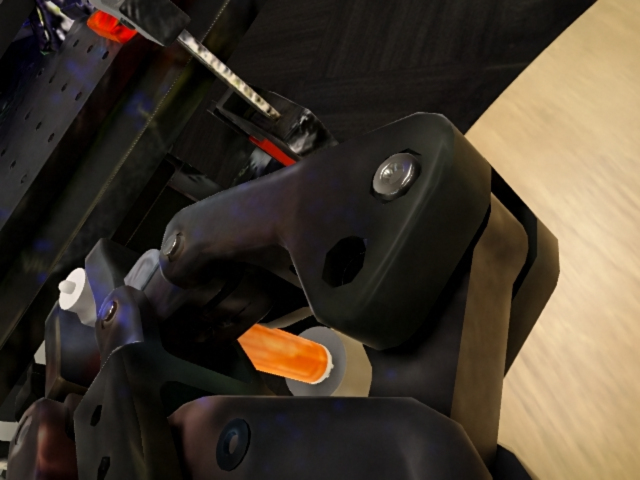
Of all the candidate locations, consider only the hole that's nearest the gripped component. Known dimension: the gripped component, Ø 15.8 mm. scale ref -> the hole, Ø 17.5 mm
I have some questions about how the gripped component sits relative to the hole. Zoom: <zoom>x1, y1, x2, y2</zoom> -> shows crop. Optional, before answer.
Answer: <zoom>230, 300, 390, 460</zoom>
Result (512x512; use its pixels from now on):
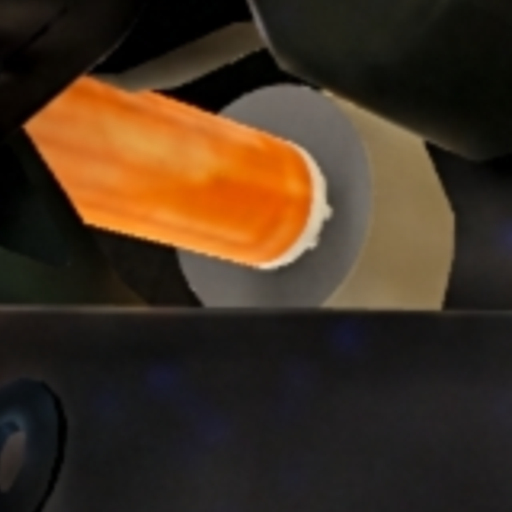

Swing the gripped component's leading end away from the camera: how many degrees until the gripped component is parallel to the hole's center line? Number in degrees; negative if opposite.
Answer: 2

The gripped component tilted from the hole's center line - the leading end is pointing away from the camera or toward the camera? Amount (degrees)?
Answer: 2° toward

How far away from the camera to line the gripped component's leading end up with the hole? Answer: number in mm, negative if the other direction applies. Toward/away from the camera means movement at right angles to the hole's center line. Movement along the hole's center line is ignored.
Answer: 5.5

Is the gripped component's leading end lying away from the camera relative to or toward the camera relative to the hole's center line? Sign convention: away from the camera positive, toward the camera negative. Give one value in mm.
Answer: -5.5
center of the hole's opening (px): (268, 203)
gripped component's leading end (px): (295, 210)
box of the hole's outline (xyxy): [215, 137, 324, 271]
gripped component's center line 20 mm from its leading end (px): (199, 180)
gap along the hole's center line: 1.6 mm
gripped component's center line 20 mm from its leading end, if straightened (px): (203, 181)
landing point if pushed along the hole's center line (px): (301, 212)
